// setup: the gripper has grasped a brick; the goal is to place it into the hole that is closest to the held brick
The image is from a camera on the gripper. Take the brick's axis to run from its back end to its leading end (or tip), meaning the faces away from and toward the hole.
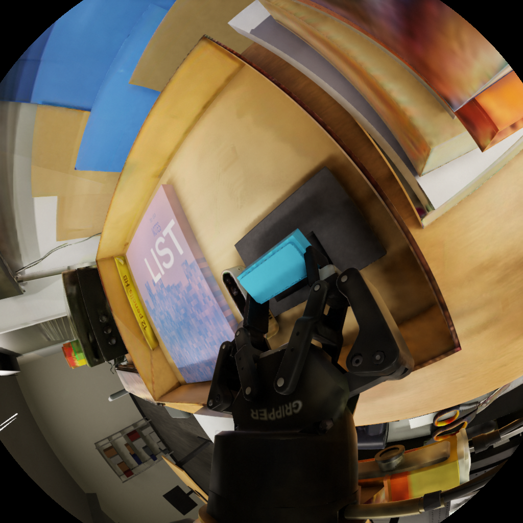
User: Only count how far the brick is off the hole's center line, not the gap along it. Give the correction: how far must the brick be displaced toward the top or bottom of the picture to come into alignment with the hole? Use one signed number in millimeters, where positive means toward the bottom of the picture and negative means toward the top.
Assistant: +8.3 mm

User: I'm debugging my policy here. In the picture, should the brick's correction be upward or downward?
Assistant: Downward

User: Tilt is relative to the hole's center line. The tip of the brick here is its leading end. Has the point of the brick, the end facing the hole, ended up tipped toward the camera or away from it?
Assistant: Away from it

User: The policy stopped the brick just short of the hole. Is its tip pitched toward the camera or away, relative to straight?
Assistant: Its tip is pitched away from the camera.

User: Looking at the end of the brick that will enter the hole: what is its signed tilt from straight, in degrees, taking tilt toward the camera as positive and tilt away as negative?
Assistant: -6°

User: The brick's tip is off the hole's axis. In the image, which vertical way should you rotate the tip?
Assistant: Down

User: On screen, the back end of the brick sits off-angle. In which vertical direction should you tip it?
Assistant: Up

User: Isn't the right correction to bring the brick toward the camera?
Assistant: Yes
